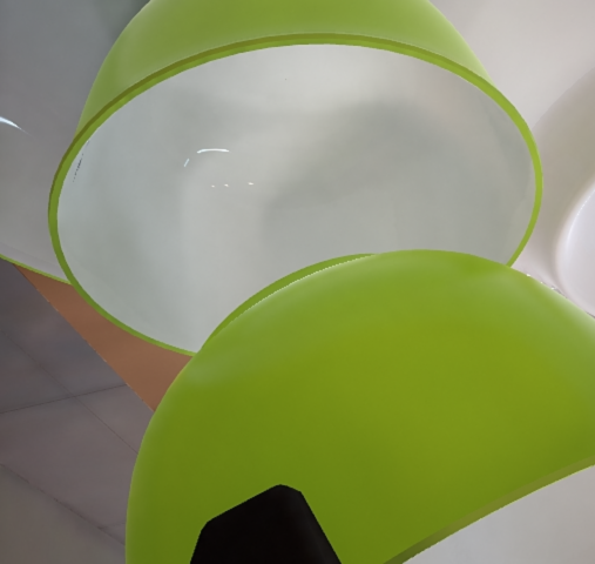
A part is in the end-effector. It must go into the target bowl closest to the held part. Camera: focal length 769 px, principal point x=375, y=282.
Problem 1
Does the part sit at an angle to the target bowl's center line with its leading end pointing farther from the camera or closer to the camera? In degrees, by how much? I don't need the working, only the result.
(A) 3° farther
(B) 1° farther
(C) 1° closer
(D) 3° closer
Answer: A

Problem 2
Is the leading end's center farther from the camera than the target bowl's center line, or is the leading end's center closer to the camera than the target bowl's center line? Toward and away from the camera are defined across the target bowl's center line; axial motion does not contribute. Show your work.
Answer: Leading end at x=319, y=353, target bowl at x=307, y=240
Gap along the axis ≈ 27.0 mm
Pushed straight in, it lands at x=306, y=258
Its miss has a component of 17.9 px farther from the camera
Scale that way ≈ 2.61 px/mm
Offset = 17.9 / 2.61 = 6.9 mm
So: farther

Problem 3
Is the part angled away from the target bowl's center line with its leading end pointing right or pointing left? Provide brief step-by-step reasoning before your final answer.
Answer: Leading end at x=319, y=353
30 mm back along its center line: x=379, y=464
If it were straight, that would be at x=336, y=481
The difference has a component of 44.6 px right
At about 4.99 px/mm, that's 44.6 / 4.99 = 8.9 mm
Its back end leans asin(8.9 / 30) = 17° that way, so its leading end points left
So: left
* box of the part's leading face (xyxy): [186, 252, 437, 437]
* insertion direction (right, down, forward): [-0.16, -0.80, 0.58]
